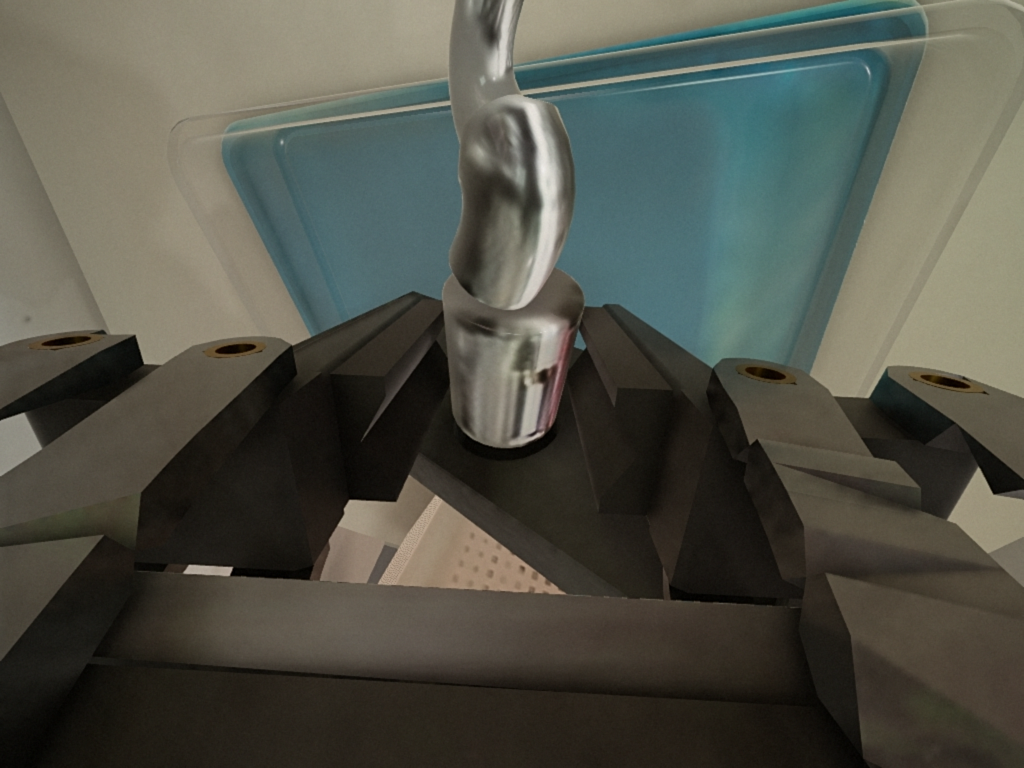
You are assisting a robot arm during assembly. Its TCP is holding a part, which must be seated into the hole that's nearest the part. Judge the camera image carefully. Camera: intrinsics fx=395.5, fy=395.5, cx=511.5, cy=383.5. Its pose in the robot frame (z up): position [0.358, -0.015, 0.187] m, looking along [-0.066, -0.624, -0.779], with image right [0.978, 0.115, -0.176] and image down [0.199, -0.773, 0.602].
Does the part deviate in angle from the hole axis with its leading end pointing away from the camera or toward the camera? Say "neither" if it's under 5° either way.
away

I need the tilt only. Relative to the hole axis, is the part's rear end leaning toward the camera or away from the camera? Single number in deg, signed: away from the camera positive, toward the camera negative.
-10

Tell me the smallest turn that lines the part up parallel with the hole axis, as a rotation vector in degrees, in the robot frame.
[-7, -1, 9]

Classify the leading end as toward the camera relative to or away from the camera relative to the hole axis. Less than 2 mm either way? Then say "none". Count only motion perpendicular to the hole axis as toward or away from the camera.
none

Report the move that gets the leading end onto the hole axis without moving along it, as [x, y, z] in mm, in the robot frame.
[0.3, 0.1, 0.0]
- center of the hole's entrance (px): [507, 420]
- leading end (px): [504, 405]
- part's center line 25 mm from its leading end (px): [510, 341]
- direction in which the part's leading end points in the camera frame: [-0.07, 0.69, 0.72]
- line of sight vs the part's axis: 41°
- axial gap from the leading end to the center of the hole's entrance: 5.8 mm
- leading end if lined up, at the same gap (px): [505, 405]
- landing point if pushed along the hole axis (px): [506, 420]
